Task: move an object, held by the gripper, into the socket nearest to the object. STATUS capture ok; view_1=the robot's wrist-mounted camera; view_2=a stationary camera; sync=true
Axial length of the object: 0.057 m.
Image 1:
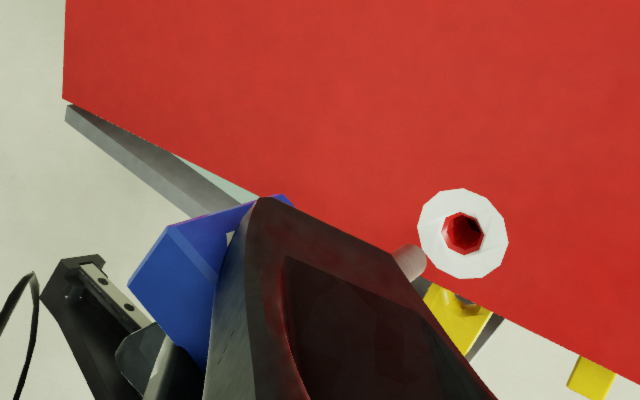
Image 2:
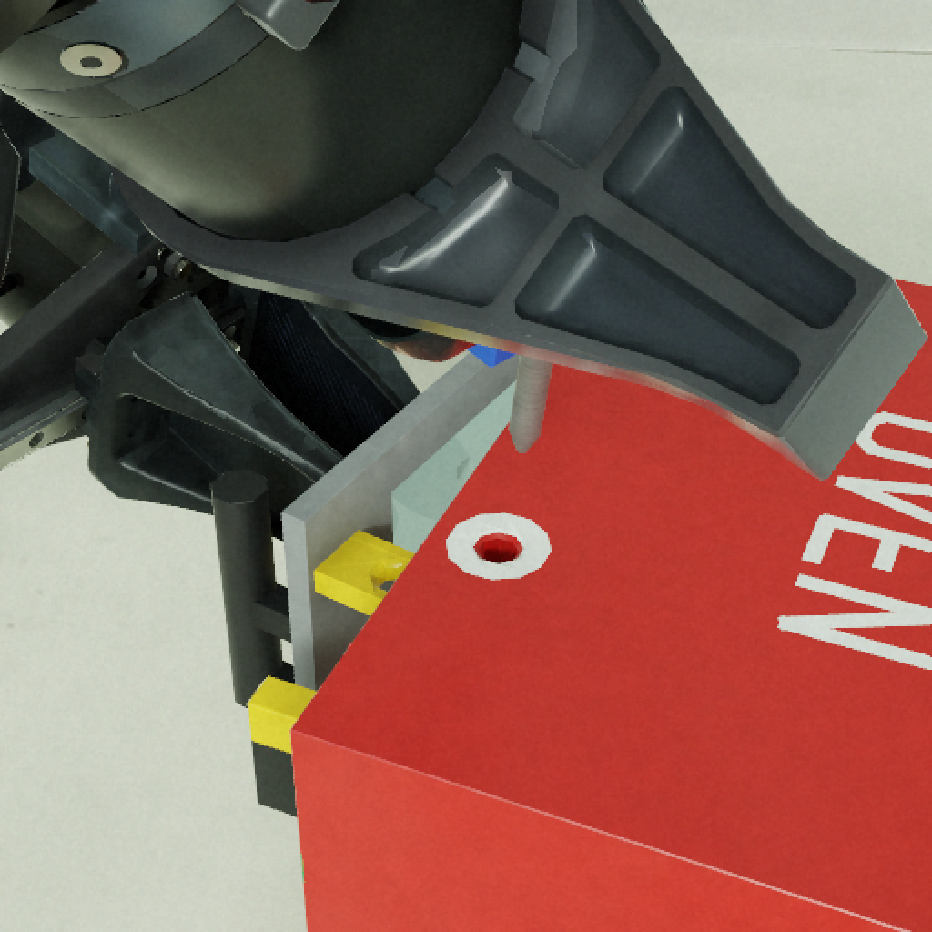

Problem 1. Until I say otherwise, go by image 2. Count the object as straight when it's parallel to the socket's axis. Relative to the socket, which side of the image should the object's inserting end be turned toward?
Right
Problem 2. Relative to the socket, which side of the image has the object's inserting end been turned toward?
Left
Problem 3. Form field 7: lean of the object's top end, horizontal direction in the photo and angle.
Right, 5.5°
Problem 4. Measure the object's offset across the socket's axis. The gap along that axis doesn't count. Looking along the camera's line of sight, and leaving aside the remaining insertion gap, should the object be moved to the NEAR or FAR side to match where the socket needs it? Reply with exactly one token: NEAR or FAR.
FAR
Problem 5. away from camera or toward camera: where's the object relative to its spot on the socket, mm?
toward camera, 1.9 mm
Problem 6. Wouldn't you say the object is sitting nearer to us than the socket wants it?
Yes
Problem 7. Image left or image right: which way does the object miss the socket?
Image right
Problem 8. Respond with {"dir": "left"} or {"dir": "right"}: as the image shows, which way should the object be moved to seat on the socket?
{"dir": "left"}
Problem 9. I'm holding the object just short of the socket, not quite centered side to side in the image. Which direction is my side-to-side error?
Rightward.
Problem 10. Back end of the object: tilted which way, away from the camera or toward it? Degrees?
Toward the camera, 6.5°
